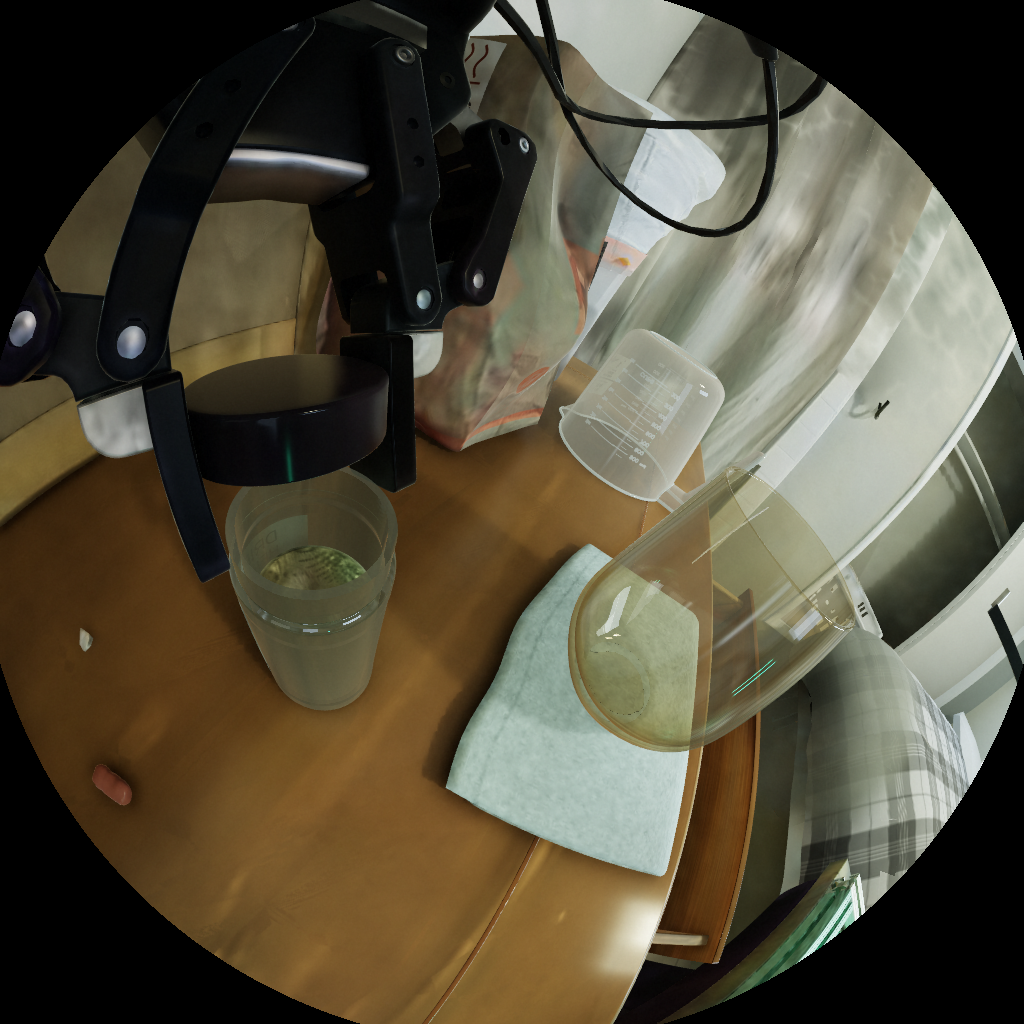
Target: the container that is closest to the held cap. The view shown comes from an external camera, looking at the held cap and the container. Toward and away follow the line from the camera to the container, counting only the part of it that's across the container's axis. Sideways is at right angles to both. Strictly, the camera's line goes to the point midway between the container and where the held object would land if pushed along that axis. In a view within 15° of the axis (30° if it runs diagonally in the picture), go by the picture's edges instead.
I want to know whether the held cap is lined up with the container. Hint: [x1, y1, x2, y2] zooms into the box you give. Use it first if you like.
[140, 280, 510, 650]
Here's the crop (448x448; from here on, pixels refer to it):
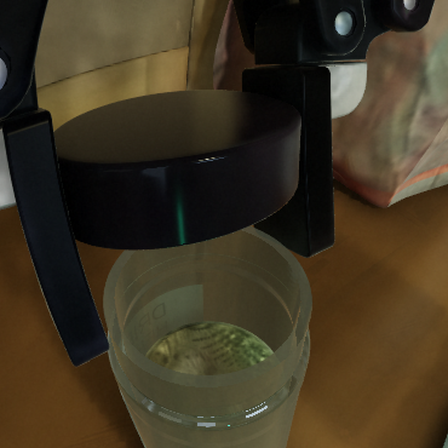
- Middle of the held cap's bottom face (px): [175, 183]
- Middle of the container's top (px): [207, 289]
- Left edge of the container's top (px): [102, 294]
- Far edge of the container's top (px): [204, 217]
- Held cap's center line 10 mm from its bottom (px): [172, 128]
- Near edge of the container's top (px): [218, 387]
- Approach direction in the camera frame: [-0.39, 0.67, 0.63]
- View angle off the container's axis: 41°
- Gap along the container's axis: 13 mm
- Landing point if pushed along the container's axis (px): [176, 239]
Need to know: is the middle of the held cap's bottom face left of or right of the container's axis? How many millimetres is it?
Left, 6 mm
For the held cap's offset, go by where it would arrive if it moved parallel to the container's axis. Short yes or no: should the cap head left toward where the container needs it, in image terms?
No
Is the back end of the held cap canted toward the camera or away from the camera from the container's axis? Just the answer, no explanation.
Away
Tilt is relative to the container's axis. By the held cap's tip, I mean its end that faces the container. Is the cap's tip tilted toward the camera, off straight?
Yes.
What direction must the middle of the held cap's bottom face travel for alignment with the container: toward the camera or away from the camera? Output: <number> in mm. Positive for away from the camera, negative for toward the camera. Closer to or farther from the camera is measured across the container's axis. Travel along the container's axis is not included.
-13
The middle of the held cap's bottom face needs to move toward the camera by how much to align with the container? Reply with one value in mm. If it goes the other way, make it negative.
13
